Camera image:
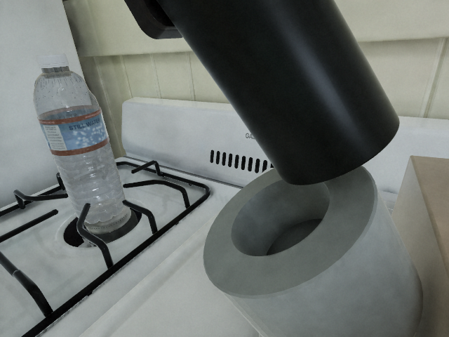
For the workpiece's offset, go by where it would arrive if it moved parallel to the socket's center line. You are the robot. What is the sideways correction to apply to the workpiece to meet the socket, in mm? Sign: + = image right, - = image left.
-29.2 mm
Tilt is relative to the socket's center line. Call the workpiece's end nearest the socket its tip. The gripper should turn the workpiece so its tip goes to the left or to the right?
So the tip goes to the left.
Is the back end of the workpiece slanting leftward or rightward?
It slants leftward.
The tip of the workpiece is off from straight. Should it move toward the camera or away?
away
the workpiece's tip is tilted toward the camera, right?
yes
